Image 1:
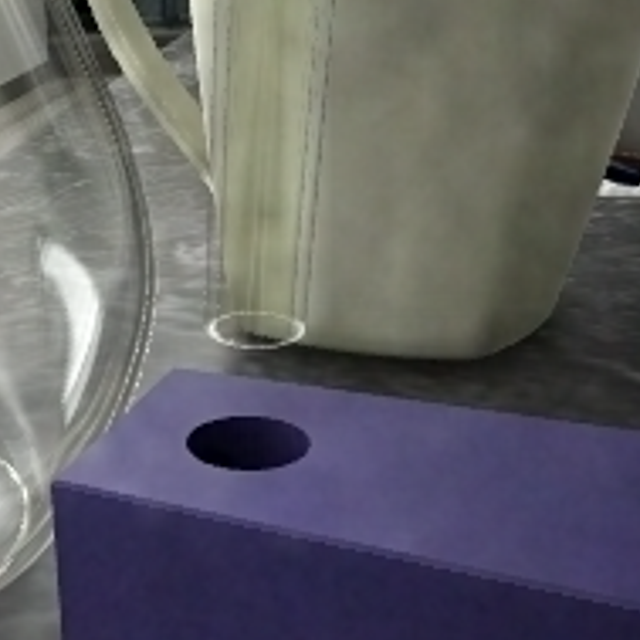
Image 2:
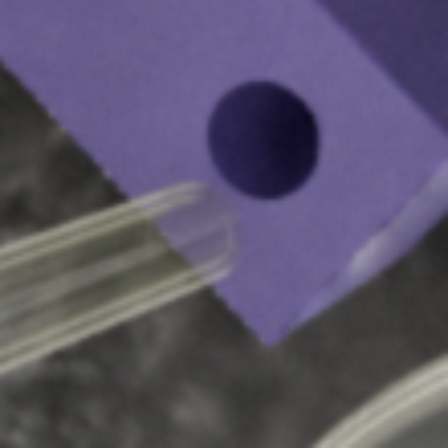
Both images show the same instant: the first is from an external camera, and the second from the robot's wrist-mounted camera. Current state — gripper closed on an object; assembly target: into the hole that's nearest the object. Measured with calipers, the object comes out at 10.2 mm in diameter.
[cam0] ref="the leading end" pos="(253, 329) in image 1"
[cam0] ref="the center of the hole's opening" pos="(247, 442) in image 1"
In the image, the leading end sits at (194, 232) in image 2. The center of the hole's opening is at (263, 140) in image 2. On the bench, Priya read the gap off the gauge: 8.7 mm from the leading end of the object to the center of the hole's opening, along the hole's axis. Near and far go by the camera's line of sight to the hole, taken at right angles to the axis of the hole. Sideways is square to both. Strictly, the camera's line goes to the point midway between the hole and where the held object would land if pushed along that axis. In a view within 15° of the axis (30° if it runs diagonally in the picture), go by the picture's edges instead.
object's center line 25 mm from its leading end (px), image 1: (268, 83)
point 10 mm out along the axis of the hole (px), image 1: (249, 350)
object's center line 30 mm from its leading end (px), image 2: (63, 284)
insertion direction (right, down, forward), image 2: [0.39, -0.09, 0.92]
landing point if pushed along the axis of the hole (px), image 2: (227, 214)
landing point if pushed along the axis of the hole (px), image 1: (252, 405)

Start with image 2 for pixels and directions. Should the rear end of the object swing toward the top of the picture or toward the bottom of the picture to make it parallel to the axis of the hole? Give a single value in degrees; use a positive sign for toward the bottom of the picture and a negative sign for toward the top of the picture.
3.2

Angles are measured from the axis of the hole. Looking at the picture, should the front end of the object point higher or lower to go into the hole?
higher

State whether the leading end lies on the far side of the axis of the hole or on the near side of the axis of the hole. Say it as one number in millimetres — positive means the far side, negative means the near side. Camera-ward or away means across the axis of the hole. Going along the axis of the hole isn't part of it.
7.3

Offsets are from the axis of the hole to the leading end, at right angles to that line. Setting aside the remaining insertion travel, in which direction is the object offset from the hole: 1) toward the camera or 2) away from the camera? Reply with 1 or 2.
2

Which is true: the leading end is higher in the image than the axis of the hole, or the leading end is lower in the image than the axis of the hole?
lower

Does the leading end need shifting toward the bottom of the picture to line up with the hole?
no
